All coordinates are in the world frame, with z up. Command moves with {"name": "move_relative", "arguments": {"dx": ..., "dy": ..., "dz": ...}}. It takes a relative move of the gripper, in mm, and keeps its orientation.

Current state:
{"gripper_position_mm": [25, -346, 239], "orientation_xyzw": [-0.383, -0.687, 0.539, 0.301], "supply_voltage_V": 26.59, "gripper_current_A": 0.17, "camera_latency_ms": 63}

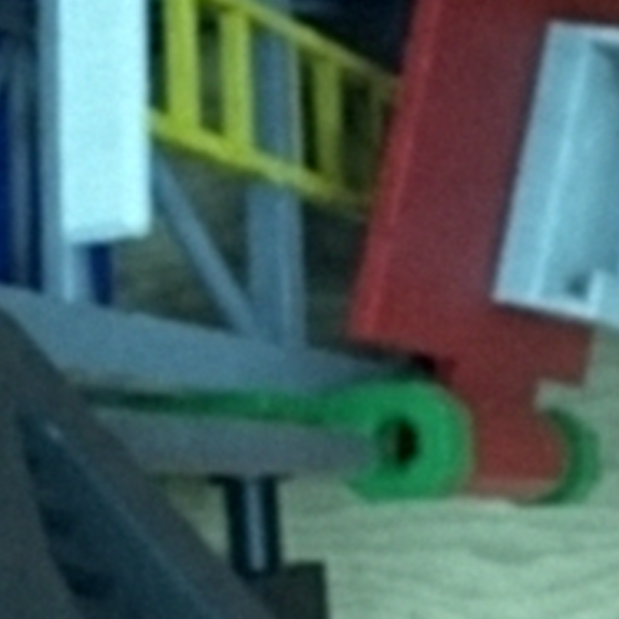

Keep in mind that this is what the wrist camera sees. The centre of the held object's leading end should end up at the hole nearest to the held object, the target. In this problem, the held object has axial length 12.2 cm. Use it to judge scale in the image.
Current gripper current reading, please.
0.17 A
